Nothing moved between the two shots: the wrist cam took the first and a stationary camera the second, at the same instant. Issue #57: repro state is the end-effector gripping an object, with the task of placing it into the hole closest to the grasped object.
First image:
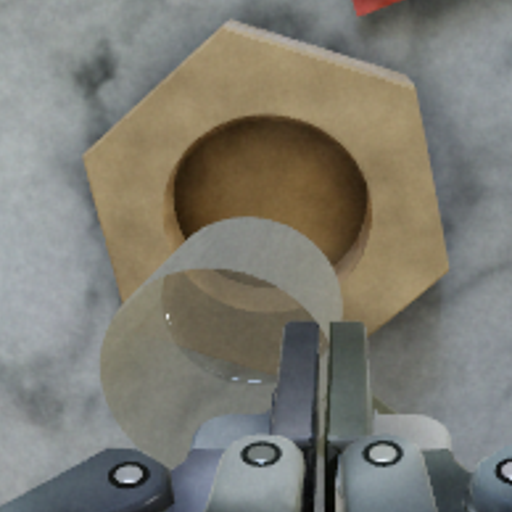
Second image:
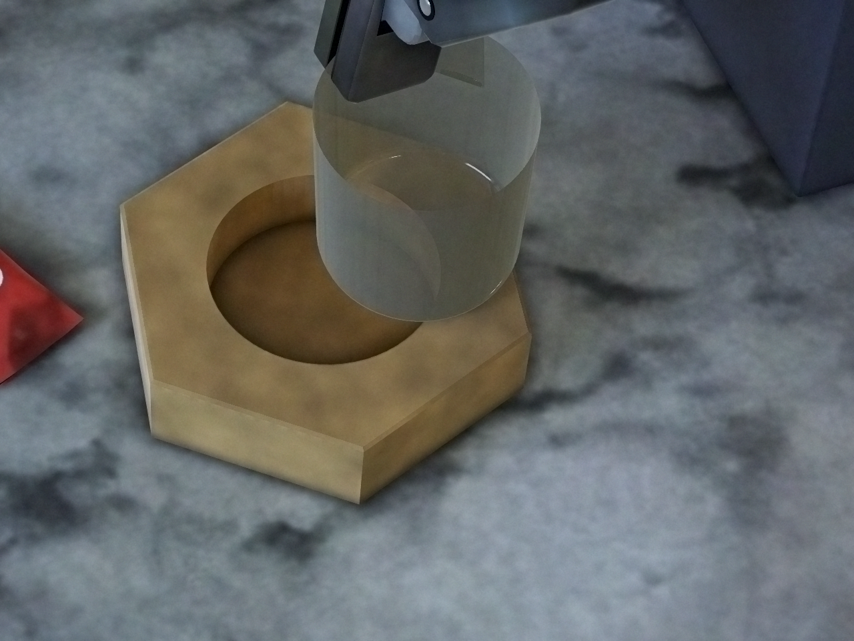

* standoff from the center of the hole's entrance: 3 mm
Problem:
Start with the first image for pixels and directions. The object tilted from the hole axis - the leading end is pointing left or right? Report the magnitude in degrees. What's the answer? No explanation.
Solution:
5 degrees right
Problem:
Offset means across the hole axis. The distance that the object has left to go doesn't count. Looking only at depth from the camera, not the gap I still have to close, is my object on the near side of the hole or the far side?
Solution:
It's on the far side.
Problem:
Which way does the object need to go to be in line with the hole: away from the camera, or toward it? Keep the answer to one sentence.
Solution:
It needs to go toward the camera.
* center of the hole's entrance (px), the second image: (323, 267)
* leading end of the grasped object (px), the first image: (251, 301)
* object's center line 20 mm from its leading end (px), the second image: (421, 187)
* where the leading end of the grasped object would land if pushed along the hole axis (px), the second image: (417, 244)
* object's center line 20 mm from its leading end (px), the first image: (238, 330)
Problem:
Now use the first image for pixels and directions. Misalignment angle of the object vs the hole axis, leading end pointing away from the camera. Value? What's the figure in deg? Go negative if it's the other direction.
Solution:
+3
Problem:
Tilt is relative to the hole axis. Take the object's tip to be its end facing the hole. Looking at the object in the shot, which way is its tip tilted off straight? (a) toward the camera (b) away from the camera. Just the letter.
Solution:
b
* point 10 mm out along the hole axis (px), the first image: (264, 230)
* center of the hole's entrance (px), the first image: (266, 217)
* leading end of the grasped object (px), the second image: (418, 236)
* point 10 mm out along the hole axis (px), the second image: (325, 239)
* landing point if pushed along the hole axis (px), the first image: (252, 297)
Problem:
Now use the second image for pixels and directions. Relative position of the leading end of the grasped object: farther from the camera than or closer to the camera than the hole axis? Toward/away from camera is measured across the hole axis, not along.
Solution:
farther
